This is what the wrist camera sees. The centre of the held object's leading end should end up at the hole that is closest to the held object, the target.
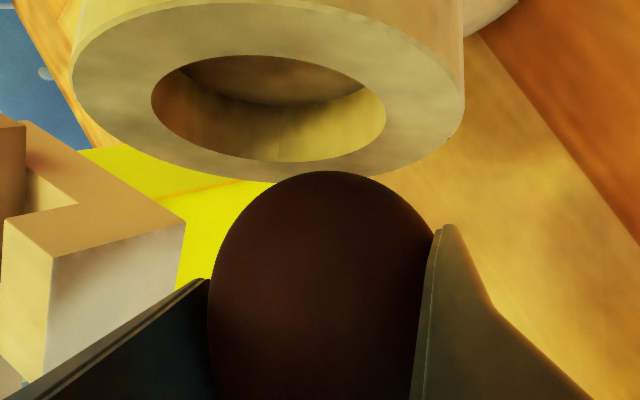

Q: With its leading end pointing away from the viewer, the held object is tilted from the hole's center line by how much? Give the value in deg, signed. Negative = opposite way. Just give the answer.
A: -12

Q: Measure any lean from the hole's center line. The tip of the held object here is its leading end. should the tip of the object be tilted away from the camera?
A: yes

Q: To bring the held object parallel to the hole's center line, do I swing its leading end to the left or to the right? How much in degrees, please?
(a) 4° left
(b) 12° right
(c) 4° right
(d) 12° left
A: b

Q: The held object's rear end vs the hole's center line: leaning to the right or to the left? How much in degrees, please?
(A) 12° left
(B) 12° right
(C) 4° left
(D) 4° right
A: B

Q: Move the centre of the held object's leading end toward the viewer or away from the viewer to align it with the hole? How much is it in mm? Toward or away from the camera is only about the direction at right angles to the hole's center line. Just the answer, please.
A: Toward, 5 mm

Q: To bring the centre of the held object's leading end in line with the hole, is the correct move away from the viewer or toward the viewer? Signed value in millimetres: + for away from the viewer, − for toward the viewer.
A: -5

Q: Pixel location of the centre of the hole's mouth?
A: [269, 117]

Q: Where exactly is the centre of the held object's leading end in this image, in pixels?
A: [312, 172]

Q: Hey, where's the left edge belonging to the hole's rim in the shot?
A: [152, 108]

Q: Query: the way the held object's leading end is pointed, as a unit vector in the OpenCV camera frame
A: [-0.14, -0.98, 0.11]

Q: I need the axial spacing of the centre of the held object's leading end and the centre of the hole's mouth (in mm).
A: 7 mm

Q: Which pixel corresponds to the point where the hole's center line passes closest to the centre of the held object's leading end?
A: [266, 158]

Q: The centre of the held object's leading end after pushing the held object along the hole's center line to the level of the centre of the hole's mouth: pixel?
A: [314, 133]

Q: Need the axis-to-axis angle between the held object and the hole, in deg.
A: 17°
